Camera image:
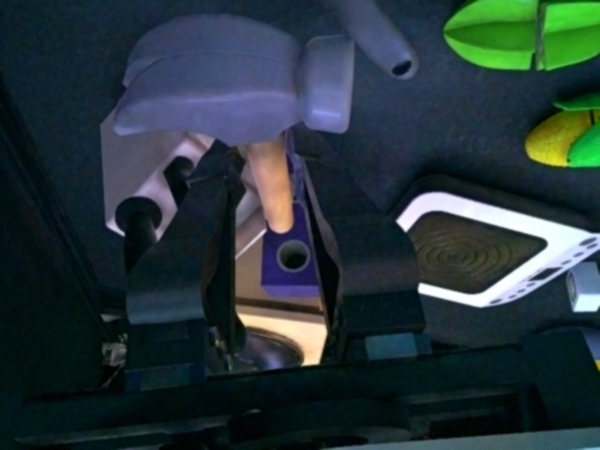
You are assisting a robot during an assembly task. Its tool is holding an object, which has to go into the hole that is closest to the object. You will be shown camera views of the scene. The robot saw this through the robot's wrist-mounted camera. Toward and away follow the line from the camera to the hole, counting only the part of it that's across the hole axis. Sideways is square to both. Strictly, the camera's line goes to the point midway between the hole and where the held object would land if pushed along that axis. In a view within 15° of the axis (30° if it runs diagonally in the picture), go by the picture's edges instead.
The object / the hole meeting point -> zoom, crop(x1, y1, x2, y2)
crop(240, 170, 370, 300)
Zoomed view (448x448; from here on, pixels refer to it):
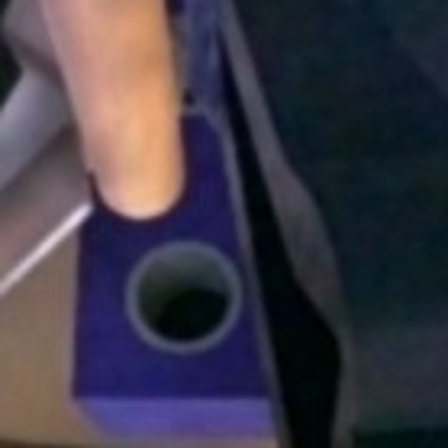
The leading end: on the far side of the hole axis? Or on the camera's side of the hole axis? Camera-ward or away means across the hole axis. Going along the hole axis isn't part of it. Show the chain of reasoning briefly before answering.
Leading end at [141, 177], hole at [183, 296]
Gap along the axis ≈ 56.8 mm
Pushed straight in, it lands at [178, 262]
Its miss has a component of 33.0 px away from the camera
Scale that way ≈ 4.88 px/mm
Offset = 33.0 / 4.88 = 6.8 mm
Answer: far side
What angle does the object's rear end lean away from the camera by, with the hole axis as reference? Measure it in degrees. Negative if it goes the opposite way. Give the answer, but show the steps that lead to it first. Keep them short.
If it were straight, the object would be seen about 19° from end-on
It's seen about 17° from end-on
Its rear end leans 19 - 17 = 2° towards the camera, so its leading end points away from the camera
Answer: -2
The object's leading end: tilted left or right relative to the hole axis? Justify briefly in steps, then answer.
Leading end at [141, 177]
50 mm back along its center line: [114, 72]
If it were straight, that would be at [93, 70]
The difference has a component of 18.2 px right
At about 7.31 px/mm, that's 18.2 / 7.31 = 2.5 mm
Its rear end leans asin(2.5 / 50) = 3° that way, so its leading end points left
Answer: left
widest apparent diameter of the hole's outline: 95 px
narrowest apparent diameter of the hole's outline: 90 px
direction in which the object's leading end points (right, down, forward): [0.03, 0.28, 0.96]
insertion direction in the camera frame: [0.09, 0.29, 0.95]
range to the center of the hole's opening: 32.6 cm
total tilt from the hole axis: 3°
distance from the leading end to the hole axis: 7.0 mm
